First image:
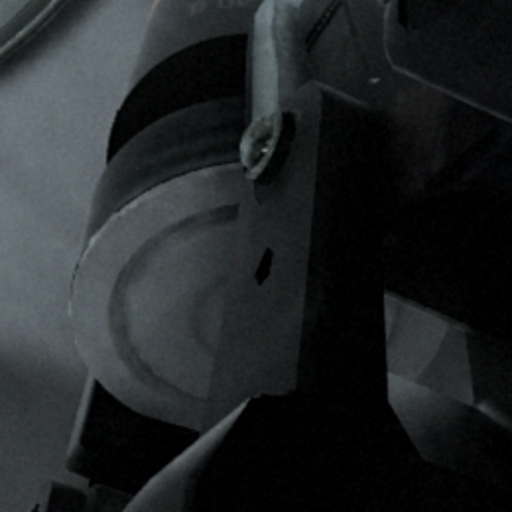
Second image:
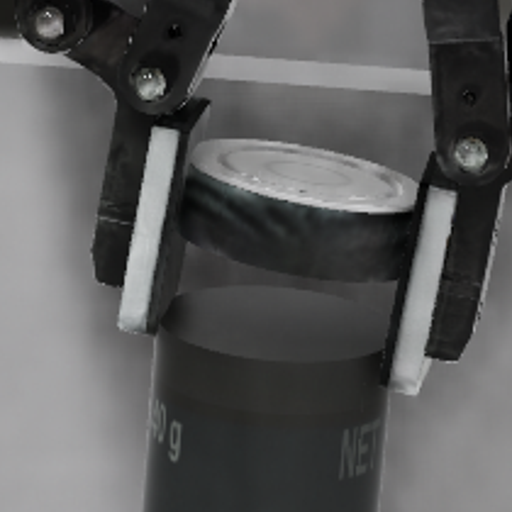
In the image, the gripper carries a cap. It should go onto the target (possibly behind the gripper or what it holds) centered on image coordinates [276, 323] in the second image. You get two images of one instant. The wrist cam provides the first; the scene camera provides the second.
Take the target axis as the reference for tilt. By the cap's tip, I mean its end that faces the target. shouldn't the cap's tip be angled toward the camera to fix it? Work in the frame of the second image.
no
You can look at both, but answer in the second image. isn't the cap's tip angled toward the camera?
yes
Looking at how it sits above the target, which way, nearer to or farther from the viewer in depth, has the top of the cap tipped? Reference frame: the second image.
Away from the viewer
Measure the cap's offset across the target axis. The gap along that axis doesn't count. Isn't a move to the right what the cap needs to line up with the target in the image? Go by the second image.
No
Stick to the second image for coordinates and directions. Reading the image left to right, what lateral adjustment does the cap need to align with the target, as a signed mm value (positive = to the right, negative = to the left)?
-2 mm
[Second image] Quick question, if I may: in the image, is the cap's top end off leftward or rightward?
It is off 5.9° rightward.
